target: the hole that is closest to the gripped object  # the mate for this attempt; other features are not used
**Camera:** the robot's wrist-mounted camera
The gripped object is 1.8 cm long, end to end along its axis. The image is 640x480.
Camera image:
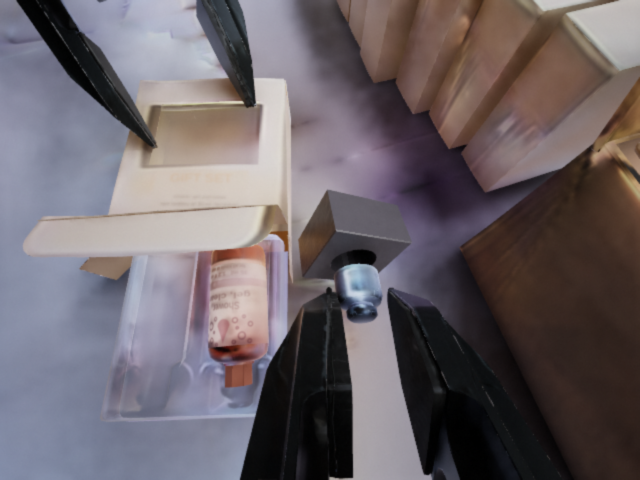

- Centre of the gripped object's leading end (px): (355, 274)
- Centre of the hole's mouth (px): (353, 262)
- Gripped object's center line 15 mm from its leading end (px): (361, 310)
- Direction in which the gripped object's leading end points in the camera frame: [-0.06, -0.79, 0.61]
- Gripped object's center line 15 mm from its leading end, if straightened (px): (364, 310)
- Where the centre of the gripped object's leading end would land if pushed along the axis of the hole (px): (352, 261)

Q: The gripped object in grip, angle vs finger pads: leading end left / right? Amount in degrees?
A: Left, 4.0°

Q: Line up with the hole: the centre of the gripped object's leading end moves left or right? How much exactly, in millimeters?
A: Right, 0.3 mm

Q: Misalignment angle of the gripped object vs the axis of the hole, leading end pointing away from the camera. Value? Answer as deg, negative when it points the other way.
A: 2.5

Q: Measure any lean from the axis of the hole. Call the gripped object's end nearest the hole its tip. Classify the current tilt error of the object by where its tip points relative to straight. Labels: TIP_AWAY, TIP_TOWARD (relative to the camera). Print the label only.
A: TIP_AWAY
